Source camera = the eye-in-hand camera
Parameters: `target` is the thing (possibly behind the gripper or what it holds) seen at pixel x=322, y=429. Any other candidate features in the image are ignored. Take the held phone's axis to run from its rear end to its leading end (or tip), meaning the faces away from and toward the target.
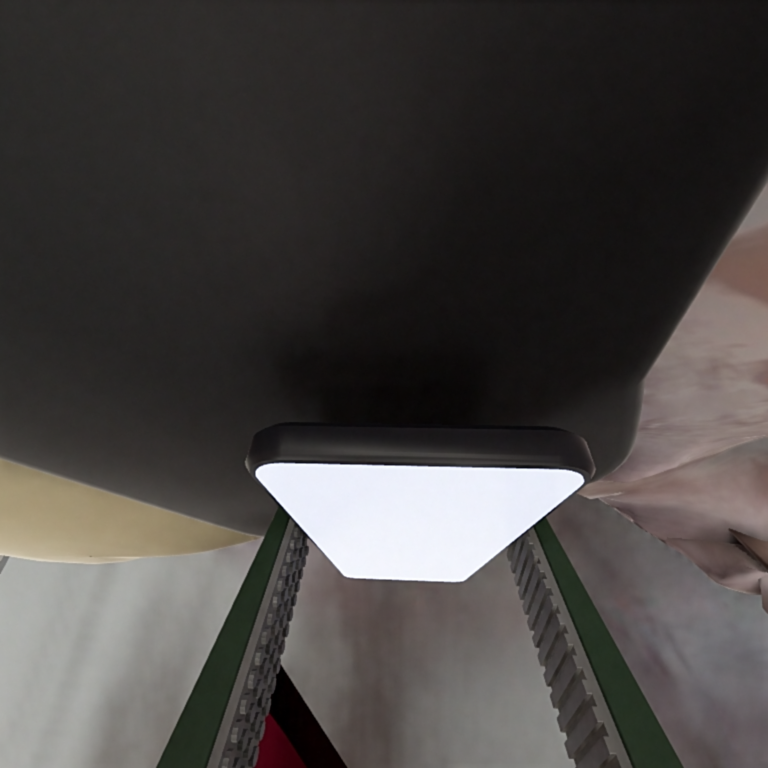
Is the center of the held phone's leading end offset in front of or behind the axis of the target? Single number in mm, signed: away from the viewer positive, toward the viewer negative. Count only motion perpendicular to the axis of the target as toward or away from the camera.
12
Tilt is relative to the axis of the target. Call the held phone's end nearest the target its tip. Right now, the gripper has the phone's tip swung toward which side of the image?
Right
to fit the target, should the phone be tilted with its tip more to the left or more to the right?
left
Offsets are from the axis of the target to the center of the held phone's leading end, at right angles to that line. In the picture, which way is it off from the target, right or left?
right
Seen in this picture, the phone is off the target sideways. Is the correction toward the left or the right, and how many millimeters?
Toward the left, 35 mm
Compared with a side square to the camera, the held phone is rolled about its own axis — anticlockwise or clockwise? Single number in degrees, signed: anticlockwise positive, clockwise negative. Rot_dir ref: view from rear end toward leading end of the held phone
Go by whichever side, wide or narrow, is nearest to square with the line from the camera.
-1
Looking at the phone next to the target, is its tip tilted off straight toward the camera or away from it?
Its tip is tilted off toward the camera.
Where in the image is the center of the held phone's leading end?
(406, 527)
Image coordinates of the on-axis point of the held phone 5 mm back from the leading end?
(406, 540)
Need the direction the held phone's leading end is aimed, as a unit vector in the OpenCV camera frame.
[0.04, -0.80, 0.60]
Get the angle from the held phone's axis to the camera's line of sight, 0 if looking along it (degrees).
76
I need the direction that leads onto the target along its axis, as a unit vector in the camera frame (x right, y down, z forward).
[-0.02, -0.78, 0.62]
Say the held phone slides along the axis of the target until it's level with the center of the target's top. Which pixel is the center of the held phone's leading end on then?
(401, 443)
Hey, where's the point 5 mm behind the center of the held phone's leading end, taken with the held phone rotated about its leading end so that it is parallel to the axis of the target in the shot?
(407, 540)
